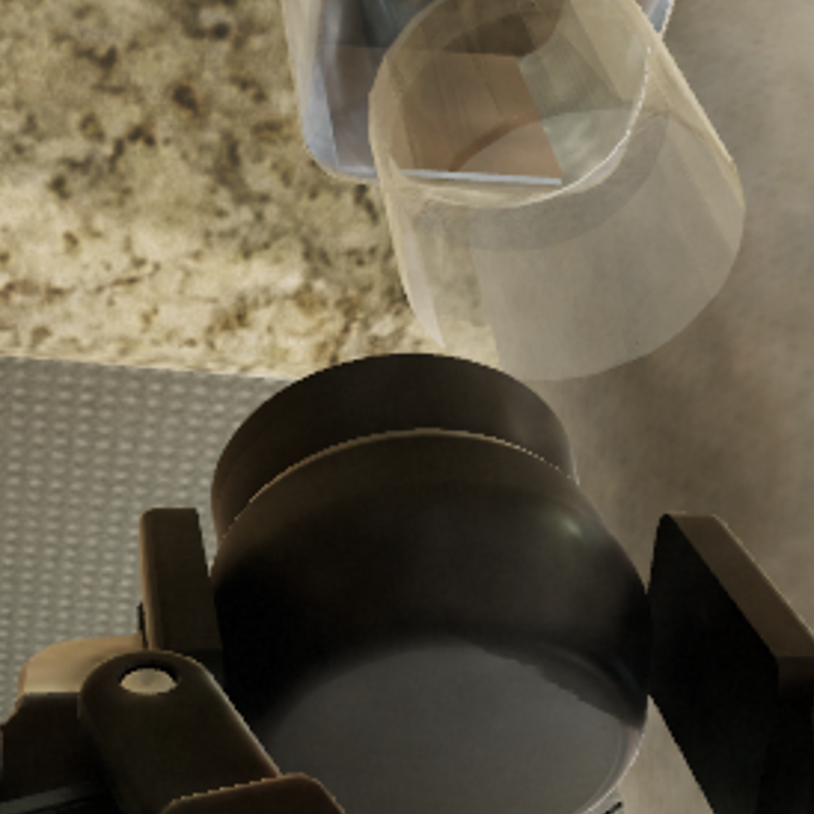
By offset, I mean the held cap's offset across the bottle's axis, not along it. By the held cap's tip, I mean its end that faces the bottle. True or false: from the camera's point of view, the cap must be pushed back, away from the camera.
False
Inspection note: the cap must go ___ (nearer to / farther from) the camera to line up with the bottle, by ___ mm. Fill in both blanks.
Nearer to, 16 mm
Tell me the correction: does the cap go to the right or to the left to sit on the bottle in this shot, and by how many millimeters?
To the right, 31 millimeters
